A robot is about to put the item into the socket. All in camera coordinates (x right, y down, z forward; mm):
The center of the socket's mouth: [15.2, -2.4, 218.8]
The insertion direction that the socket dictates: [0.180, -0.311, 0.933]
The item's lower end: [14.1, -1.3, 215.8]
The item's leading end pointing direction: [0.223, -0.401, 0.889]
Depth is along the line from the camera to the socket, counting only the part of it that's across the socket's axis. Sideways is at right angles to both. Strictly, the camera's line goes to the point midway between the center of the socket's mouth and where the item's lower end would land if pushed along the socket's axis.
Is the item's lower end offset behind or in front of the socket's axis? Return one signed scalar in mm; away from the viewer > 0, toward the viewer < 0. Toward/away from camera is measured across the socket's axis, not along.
0
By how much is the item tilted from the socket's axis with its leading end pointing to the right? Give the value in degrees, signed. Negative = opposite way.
1
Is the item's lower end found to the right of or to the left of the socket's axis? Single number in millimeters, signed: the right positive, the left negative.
0
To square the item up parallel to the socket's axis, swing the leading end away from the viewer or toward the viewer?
Away
